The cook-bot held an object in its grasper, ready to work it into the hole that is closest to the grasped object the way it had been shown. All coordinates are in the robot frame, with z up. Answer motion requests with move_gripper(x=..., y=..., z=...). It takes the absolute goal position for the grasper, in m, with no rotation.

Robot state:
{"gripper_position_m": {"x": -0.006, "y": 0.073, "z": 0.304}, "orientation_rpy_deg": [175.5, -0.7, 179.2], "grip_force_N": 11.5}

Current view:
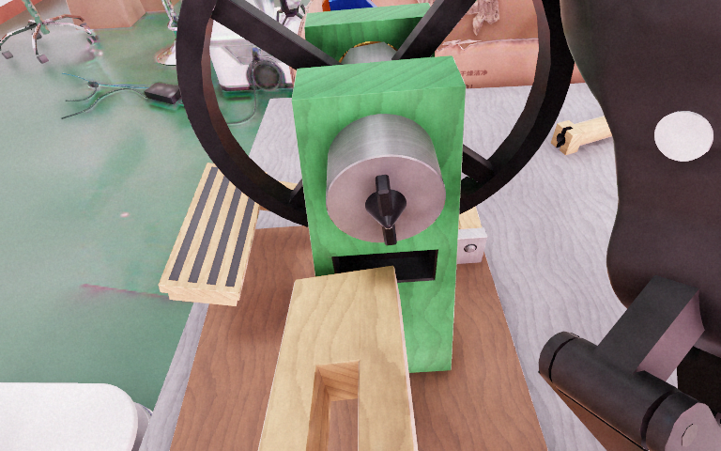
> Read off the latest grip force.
11.5 N
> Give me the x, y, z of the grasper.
{"x": -0.006, "y": 0.073, "z": 0.304}
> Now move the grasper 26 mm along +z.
move_gripper(x=-0.006, y=0.073, z=0.330)
